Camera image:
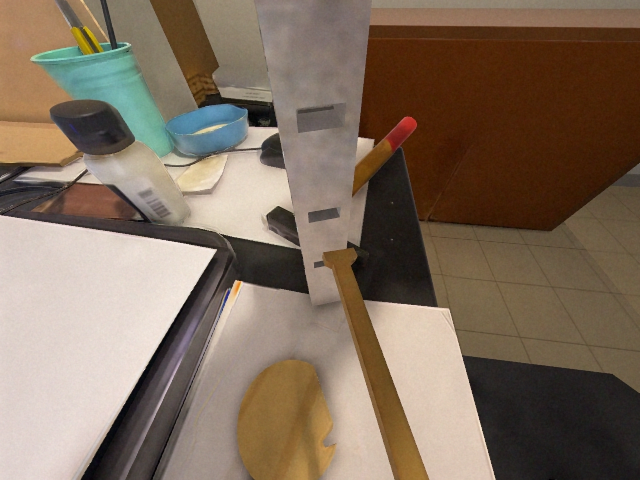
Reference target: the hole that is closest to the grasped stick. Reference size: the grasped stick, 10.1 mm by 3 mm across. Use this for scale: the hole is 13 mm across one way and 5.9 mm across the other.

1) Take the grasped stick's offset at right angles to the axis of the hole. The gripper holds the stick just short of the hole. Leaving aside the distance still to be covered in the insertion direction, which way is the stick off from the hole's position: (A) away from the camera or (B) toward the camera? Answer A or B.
B
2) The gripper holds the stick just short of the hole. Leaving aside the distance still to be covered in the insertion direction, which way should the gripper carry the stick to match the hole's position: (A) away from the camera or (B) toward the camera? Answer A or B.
A
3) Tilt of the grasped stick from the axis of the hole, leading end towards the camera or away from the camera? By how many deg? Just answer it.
0 deg
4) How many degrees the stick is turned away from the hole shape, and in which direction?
6° clockwise
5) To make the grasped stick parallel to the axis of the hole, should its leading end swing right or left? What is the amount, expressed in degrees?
Right, 1 deg
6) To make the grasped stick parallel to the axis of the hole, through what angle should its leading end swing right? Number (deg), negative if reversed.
+1
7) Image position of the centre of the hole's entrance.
(324, 214)
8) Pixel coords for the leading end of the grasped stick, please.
(337, 252)
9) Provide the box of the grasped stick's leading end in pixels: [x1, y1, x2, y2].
[322, 247, 353, 257]
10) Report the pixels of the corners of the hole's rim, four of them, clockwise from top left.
(307, 212), (340, 206), (340, 217), (308, 223)
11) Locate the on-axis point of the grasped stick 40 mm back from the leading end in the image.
(392, 413)
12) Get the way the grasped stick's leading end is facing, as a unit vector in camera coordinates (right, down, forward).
[-0.22, -0.77, 0.60]
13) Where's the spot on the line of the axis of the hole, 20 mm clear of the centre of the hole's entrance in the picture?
(337, 256)
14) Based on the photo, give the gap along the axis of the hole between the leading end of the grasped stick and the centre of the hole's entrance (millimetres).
21.3 mm
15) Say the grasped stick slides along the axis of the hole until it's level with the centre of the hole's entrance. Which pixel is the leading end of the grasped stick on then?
(323, 206)
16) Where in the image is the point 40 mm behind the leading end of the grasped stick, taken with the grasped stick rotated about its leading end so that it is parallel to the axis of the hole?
(389, 414)
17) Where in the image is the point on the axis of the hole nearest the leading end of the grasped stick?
(338, 259)
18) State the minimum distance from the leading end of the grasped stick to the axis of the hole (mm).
4.4 mm
